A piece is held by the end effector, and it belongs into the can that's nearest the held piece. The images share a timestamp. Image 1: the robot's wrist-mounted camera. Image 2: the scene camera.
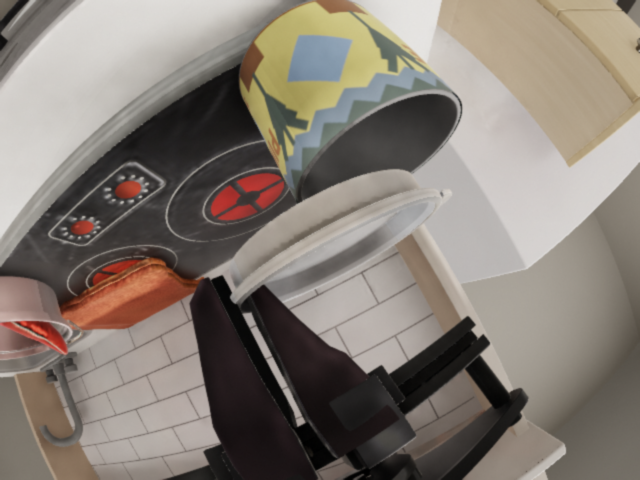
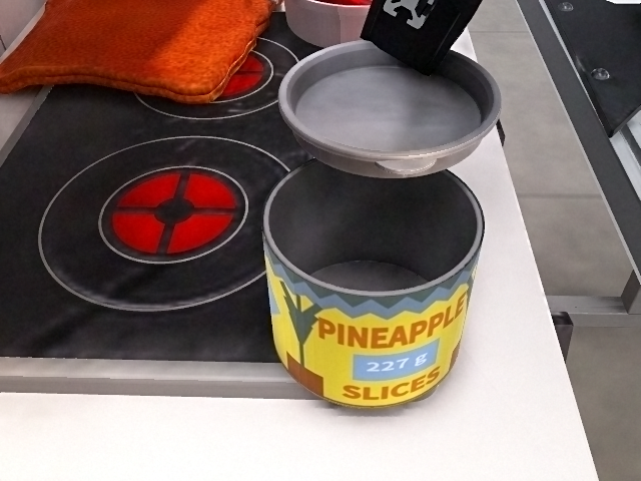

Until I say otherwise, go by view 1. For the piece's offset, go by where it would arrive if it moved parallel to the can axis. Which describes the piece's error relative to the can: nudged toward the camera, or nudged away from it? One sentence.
It's nudged toward the camera.
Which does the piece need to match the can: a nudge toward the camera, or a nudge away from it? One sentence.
It needs a nudge away from the camera.
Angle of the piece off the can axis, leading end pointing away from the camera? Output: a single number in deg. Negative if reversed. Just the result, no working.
0
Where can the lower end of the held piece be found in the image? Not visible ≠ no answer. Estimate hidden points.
(325, 232)
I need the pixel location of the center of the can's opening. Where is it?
(384, 160)
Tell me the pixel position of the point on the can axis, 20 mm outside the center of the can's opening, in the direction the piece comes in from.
(417, 211)
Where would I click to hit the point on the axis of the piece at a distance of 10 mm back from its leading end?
(341, 263)
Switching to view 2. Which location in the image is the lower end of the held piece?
(387, 118)
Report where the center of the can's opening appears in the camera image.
(372, 213)
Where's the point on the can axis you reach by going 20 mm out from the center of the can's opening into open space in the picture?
(375, 156)
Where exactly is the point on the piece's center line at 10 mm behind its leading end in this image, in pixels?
(388, 89)
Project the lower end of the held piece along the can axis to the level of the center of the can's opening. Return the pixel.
(384, 154)
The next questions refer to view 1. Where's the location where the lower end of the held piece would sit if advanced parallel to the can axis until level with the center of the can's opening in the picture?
(304, 194)
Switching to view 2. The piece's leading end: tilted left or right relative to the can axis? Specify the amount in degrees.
0°
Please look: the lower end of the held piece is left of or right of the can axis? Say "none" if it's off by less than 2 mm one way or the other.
Right
